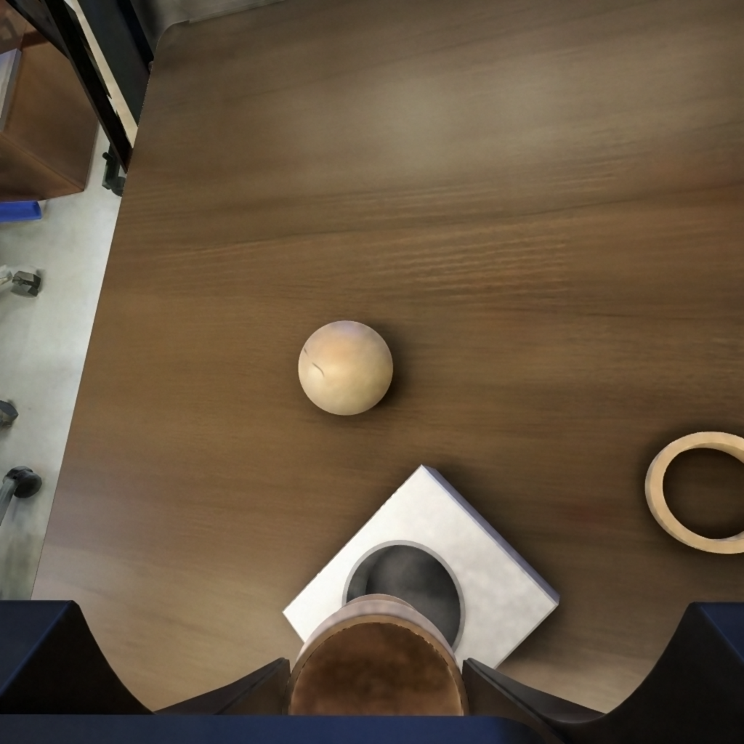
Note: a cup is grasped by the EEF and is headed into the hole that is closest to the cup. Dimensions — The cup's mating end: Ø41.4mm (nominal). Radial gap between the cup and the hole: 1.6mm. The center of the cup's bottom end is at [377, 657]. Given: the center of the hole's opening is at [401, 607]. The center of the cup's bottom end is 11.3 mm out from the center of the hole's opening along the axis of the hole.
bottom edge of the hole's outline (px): [402, 674]
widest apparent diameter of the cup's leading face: 131 px
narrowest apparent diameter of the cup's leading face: 118 px
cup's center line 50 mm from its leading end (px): [375, 707]
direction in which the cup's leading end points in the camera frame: [0.01, 0.26, 0.97]
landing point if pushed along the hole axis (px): [387, 649]
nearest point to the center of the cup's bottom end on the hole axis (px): [391, 612]
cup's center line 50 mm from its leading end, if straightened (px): [313, 703]

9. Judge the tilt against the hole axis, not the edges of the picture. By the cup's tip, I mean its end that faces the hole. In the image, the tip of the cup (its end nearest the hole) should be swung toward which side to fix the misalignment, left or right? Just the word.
right

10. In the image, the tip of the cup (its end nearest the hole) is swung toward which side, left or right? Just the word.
left

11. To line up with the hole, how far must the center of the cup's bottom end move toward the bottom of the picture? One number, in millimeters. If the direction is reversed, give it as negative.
-14.6

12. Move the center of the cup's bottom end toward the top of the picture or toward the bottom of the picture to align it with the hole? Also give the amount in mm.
up, 14.6 mm
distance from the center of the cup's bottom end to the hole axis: 15.7 mm
